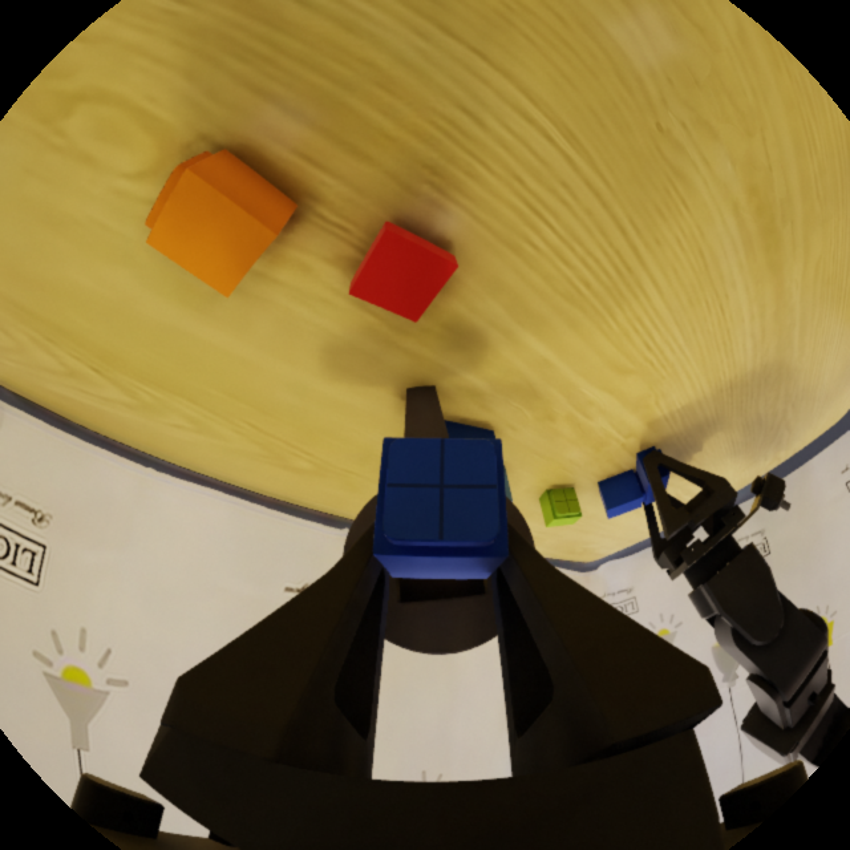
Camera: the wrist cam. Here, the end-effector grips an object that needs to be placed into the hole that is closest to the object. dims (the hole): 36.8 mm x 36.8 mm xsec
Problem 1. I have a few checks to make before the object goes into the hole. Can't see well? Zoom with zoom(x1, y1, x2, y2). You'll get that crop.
zoom(350, 390, 570, 610)
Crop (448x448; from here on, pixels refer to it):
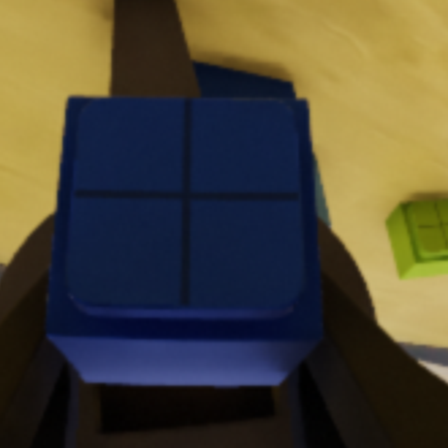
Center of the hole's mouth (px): [180, 339]
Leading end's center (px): [183, 293]
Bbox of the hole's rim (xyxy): [85, 247, 283, 434]
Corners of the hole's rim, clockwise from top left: [85, 265], [257, 247], [283, 414], [95, 434]
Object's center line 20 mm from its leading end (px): [185, 257]
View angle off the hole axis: 16 degrees
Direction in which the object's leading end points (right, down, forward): [0.03, 0.53, 0.85]
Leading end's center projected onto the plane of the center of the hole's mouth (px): [186, 339]
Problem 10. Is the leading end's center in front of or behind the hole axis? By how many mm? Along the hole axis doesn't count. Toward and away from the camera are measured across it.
0 mm
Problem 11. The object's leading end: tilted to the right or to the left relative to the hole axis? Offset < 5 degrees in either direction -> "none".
none
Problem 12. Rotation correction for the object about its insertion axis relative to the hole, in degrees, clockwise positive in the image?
-7
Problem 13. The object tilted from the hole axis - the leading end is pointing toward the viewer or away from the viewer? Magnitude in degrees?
5 degrees away
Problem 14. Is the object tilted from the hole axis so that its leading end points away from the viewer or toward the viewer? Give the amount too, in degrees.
5 degrees away
